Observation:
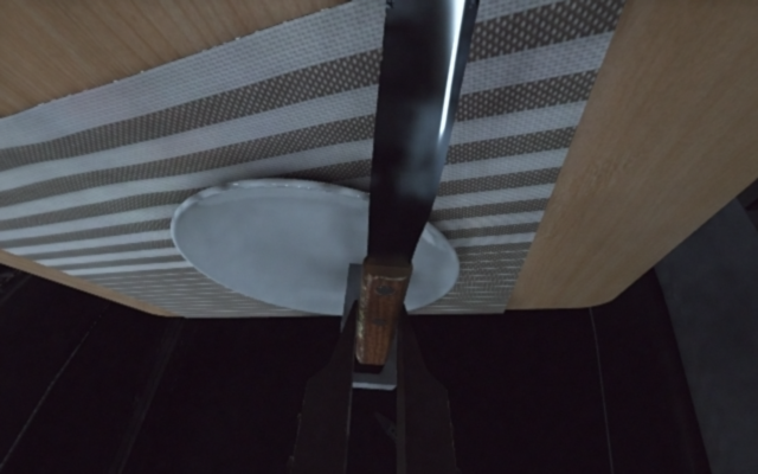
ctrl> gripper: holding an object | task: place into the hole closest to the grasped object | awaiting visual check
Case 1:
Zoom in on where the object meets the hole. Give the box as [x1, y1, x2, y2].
[310, 290, 430, 410]
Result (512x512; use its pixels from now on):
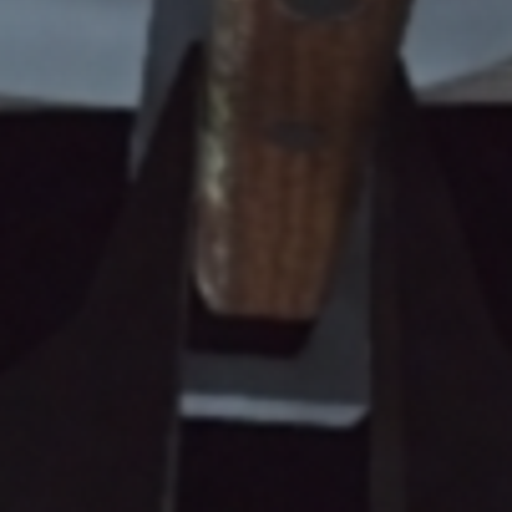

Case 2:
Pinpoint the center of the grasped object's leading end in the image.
(267, 271)

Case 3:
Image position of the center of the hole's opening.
(241, 293)

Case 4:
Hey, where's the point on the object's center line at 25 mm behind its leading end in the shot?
(277, 212)

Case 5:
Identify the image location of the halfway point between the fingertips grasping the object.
(300, 47)

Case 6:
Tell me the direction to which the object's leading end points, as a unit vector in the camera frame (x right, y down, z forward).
[-0.07, 0.62, 0.78]

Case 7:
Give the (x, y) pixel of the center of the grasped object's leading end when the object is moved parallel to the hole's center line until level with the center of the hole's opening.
(263, 298)

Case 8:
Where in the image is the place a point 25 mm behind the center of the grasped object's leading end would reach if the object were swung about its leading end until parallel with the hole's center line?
(272, 234)

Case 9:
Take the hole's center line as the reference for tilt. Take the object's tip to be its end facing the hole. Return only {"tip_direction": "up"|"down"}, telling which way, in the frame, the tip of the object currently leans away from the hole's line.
{"tip_direction": "down"}

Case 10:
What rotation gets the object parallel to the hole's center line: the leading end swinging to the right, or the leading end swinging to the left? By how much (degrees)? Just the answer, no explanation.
Right, 1.3°

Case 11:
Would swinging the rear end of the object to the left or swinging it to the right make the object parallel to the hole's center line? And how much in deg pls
Left, 1.3°
